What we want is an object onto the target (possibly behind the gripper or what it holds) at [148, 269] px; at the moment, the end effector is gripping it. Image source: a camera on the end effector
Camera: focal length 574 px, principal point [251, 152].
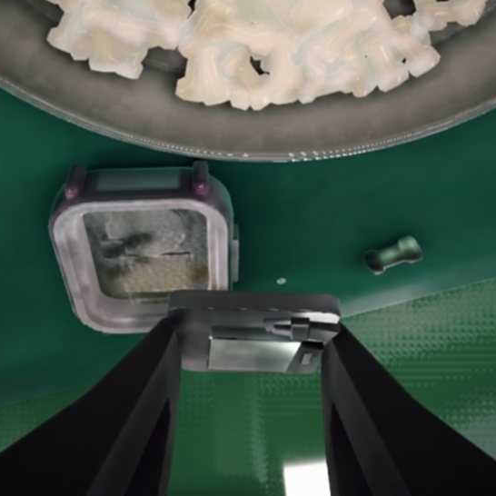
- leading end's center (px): [251, 328]
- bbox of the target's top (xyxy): [65, 203, 218, 323]
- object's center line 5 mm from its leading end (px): [251, 355]
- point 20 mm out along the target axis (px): [142, 356]
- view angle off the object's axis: 72 degrees
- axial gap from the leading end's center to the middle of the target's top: 16 mm
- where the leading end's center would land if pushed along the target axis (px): [245, 264]
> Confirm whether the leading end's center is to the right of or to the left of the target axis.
right
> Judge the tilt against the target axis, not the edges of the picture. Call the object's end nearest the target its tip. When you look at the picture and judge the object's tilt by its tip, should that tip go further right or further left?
The tip should go further left.
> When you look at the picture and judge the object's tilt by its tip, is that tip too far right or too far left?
The tip is too far right.
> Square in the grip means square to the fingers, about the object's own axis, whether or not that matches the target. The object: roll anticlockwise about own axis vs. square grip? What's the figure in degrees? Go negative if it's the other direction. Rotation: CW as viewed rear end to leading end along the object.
-1
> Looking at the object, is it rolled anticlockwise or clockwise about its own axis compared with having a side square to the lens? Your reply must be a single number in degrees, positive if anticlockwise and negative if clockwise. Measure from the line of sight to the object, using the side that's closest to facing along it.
-1
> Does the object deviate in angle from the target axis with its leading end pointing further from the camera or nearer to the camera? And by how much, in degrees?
nearer, 14 degrees
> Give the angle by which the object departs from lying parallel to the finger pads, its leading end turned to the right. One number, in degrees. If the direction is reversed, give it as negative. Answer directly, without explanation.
0
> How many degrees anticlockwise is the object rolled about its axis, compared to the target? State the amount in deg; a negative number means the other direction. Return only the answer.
1
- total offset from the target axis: 21 mm
